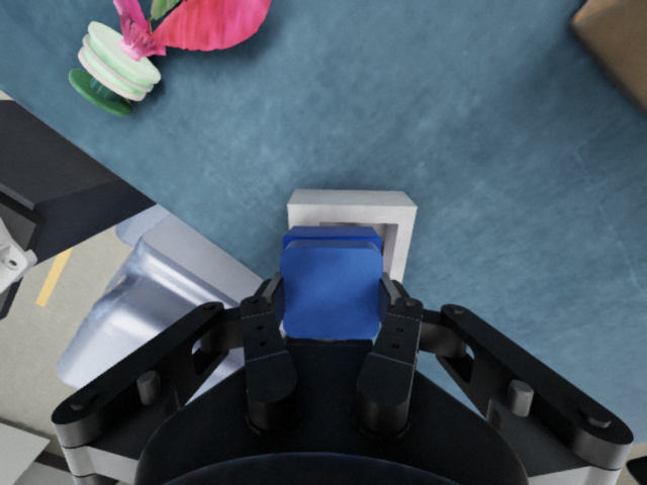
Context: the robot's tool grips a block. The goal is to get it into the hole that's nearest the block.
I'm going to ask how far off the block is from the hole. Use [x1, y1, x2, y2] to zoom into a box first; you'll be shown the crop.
[220, 190, 430, 400]
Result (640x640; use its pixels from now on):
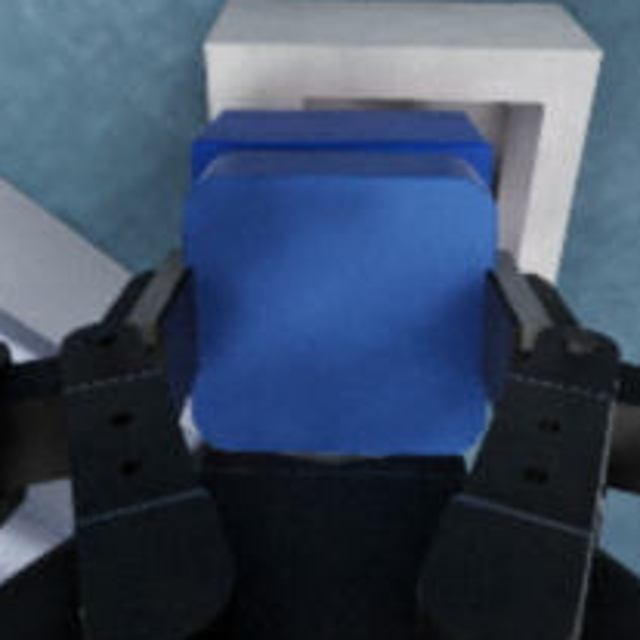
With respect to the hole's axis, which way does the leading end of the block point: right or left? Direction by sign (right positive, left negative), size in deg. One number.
-1
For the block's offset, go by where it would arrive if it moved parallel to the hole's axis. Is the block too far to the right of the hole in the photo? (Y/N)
N
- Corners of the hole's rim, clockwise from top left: (295, 96), (545, 102), (511, 300), (295, 293)
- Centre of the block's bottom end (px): (341, 226)
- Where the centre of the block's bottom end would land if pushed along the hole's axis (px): (342, 203)
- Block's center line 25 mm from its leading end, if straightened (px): (341, 282)
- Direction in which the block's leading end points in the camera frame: [0.05, -0.24, 0.97]
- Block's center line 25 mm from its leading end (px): (340, 260)
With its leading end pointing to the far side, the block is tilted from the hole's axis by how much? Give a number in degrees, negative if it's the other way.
14
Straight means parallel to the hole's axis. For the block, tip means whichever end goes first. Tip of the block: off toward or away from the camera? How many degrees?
Away, 14°
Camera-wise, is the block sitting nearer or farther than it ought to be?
nearer
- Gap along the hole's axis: 11.6 mm
